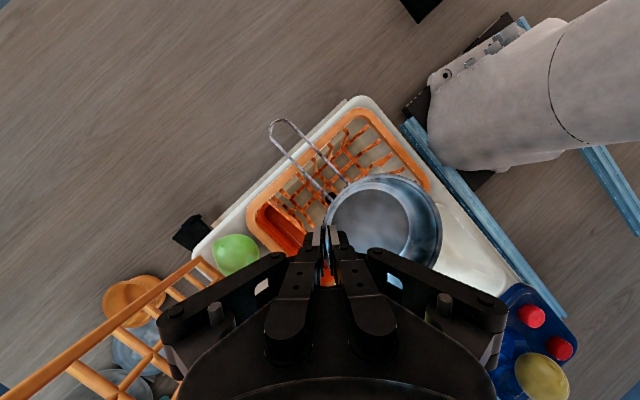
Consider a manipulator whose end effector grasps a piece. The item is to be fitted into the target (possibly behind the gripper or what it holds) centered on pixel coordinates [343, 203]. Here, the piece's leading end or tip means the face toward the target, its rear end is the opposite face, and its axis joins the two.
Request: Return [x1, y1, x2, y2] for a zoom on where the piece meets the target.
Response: [130, 50, 480, 400]
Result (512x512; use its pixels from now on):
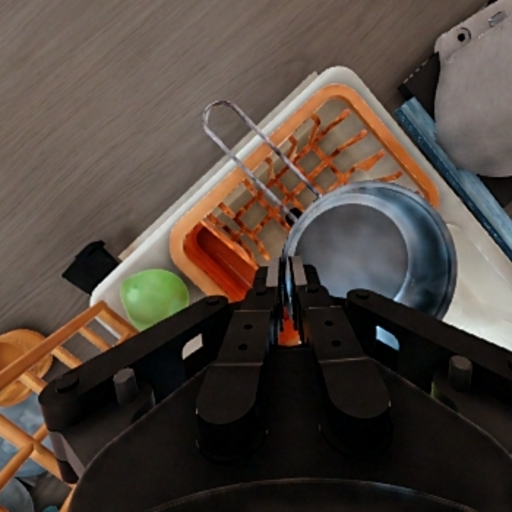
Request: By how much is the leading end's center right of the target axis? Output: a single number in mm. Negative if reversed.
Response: 24.0
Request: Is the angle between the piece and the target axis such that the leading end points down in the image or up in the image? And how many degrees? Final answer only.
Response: down, 2°
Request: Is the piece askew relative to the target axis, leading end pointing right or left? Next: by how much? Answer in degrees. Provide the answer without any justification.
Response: left, 1°
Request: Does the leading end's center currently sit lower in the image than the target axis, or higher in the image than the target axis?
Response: lower
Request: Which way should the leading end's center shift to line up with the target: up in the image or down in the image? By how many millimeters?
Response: up, 23.4 mm
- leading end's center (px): (351, 262)
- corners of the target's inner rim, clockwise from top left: (173, 245), (339, 86), (440, 205), (286, 353)
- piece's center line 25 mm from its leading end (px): (368, 271)
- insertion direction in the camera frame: [-0.09, -0.09, 0.99]
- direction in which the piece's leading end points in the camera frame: [-0.10, -0.05, 0.99]
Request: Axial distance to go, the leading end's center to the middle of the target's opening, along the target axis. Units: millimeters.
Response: Hard to tell when looking along the axis: about 0 to 17 mm. A side view would settle it.
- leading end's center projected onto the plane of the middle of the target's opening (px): (346, 259)
